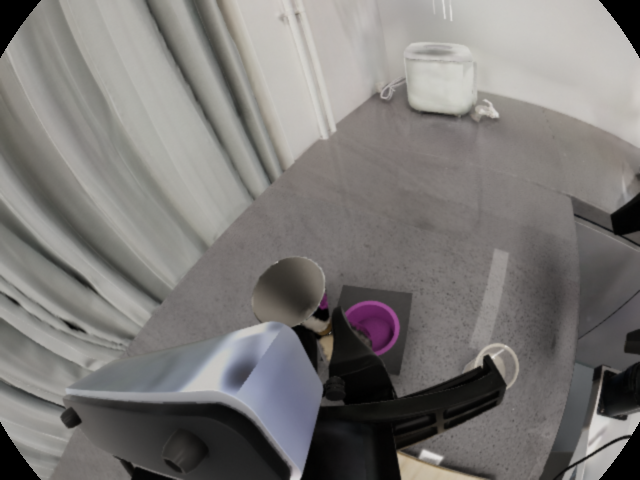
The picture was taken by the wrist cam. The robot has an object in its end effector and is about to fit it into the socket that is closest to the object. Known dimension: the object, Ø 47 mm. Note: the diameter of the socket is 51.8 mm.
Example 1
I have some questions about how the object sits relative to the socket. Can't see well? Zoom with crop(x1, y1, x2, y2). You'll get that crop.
crop(250, 210, 480, 440)
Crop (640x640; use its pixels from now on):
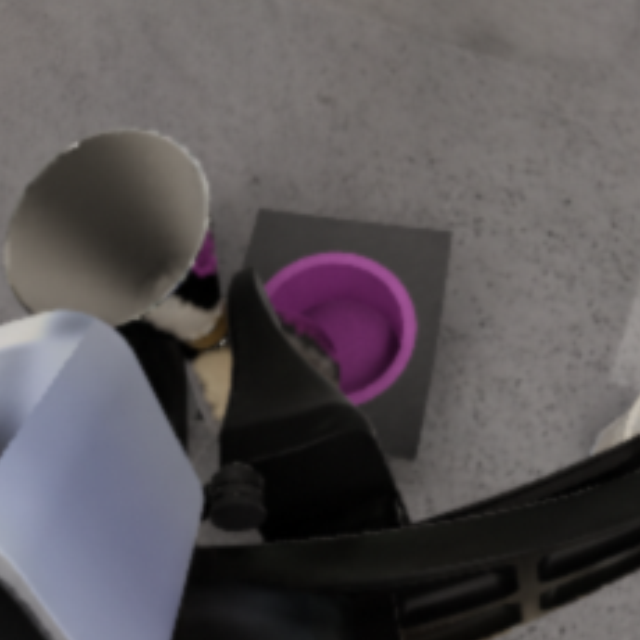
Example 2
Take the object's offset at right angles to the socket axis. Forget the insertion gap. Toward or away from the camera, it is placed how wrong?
Too much toward the camera
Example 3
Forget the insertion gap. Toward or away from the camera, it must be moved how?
Away from the camera
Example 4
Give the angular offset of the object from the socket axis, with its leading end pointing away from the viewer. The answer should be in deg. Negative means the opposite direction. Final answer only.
0
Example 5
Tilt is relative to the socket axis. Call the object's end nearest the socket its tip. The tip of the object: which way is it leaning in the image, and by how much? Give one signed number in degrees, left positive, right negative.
-7°
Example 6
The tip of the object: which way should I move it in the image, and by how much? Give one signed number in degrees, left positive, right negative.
7°
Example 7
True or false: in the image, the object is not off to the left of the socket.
False
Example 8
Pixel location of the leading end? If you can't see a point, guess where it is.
(266, 378)
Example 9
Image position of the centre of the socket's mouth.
(330, 328)
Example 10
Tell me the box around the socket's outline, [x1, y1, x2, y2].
[259, 263, 403, 397]
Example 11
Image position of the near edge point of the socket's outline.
(354, 392)
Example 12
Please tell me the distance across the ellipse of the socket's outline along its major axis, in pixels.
145
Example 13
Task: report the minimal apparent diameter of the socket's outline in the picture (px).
132
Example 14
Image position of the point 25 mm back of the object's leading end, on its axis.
(243, 358)
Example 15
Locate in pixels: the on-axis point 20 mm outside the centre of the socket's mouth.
(326, 307)
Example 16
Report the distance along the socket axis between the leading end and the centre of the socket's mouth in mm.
Unclear from this far: about 4 to 31 mm. A closer look would settle it.
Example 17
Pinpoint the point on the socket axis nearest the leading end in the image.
(325, 301)
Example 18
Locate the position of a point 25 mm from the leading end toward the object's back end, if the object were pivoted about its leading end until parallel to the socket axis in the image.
(253, 354)
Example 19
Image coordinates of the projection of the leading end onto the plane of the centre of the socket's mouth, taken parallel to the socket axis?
(276, 398)
